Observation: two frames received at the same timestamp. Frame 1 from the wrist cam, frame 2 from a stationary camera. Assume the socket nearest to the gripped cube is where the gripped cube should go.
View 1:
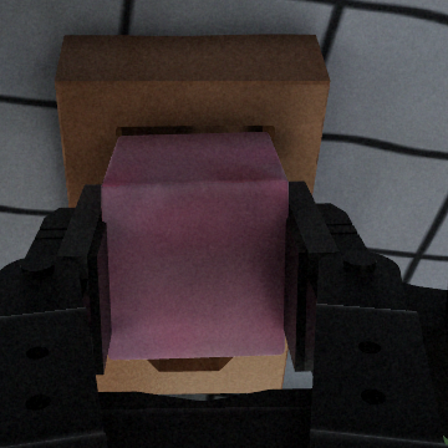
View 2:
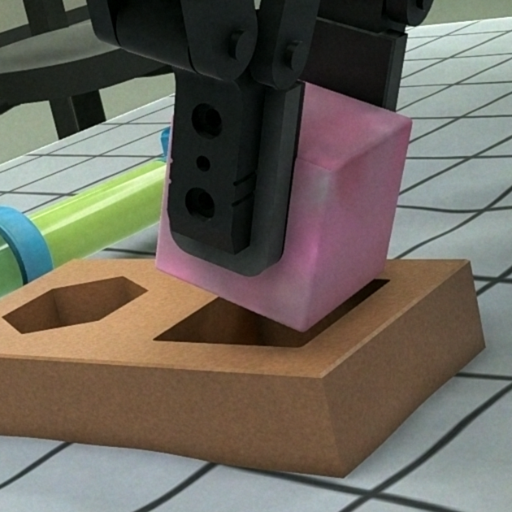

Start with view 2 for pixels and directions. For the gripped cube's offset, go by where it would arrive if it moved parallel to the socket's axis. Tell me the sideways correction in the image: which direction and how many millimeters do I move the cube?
Left, 1.4 mm
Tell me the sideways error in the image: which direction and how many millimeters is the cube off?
Right, 1.4 mm
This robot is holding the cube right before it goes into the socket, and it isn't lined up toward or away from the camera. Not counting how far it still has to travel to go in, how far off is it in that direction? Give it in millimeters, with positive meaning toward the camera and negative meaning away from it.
+1.0 mm
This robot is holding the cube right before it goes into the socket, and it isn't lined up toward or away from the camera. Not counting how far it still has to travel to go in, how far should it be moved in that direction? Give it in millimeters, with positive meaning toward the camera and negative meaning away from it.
-1.0 mm
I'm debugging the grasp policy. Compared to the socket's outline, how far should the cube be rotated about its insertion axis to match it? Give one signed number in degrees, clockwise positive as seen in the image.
2°
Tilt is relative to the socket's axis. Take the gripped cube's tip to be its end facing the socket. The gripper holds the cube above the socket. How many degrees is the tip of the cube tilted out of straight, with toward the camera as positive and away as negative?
-13°
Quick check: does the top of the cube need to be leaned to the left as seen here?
Yes.
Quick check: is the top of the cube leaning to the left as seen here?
No.
